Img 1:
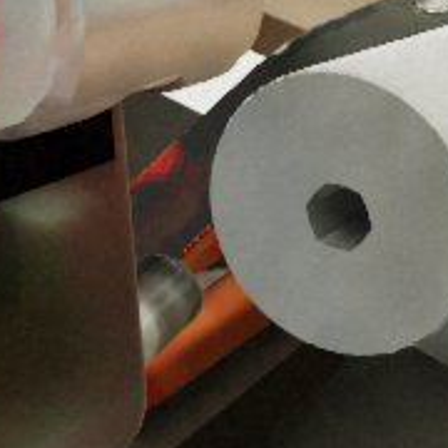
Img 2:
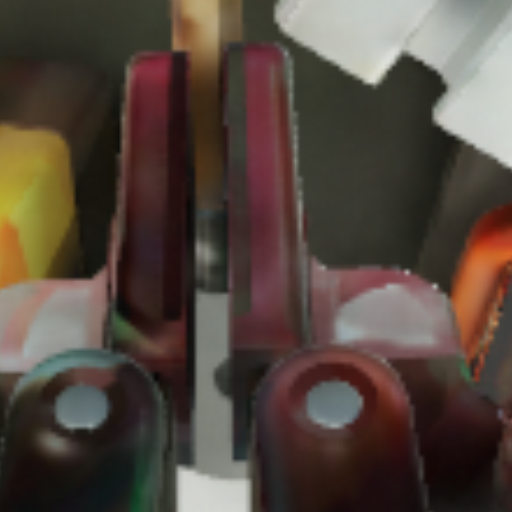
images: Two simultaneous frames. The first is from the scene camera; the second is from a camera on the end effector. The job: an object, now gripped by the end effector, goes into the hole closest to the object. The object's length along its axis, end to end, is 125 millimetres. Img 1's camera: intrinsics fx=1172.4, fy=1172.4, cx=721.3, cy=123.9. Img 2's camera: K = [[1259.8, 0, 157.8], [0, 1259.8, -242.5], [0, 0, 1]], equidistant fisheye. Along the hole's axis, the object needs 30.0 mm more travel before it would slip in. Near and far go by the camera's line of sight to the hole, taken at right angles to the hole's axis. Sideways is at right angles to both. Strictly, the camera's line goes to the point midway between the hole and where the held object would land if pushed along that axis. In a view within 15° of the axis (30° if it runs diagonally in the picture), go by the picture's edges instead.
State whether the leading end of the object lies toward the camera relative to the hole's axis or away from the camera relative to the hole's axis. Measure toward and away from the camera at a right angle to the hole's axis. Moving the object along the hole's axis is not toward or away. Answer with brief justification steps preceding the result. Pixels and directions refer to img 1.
Img 1: leading end at [171, 284], hole at [338, 217]
Img 2: leading end at [216, 279], hole at [241, 377]
Let g be the gap along the axis, d the offset away from img 1's camera, and s the offset downward in img 1
s ≈ -1.7 mm
In img 1 it looks 14.1 mm out along the axis: 0.59 g + 0.81 d + 0.01 s = 14.1
In img 2 it looks -3.0 mm across the axis (right is positive): 0.84 d - 0.54 s = -3.0
Solving: g = 30.3 mm, d = -4.7 mm
Answer: toward
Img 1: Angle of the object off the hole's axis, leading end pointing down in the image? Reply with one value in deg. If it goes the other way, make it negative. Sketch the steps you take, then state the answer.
Leading end at [171, 284]
10 mm back along its center line: [87, 359]
If it were straight, that would be at [80, 330]
The difference has a component of 28.6 px down in the image
At about 13.32 px/mm, that's 28.6 / 13.32 = 2.1 mm
Its back end leans asin(2.1 / 10) = 12° that way, so its leading end points up in the image
Answer: -12
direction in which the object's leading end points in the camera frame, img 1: [0.23, -0.45, 0.86]
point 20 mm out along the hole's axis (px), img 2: [242, 298]
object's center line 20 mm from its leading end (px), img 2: [211, 141]
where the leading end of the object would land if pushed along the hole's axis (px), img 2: [219, 402]
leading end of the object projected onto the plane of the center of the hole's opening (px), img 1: [363, 186]
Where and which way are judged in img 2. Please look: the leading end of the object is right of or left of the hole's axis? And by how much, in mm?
3.0 mm left
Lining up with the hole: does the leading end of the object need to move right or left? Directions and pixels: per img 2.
right
